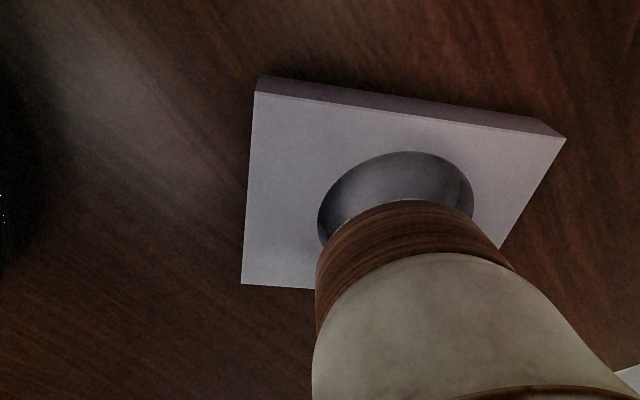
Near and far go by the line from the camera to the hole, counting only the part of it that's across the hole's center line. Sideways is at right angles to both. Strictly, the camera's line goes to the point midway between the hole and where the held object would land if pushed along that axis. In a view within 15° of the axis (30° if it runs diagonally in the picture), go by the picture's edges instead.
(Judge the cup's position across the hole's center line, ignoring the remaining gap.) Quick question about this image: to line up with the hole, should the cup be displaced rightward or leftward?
It should be displaced rightward.
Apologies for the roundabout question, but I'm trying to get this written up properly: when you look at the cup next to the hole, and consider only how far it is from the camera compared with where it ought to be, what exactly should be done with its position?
Move it closer to the camera
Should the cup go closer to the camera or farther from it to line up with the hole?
Closer
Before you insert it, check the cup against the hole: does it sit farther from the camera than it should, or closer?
Farther
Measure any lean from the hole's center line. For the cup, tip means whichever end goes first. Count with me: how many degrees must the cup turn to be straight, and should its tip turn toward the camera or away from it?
8 degrees, toward the camera.
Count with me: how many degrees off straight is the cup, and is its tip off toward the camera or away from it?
8 degrees, away from the camera.
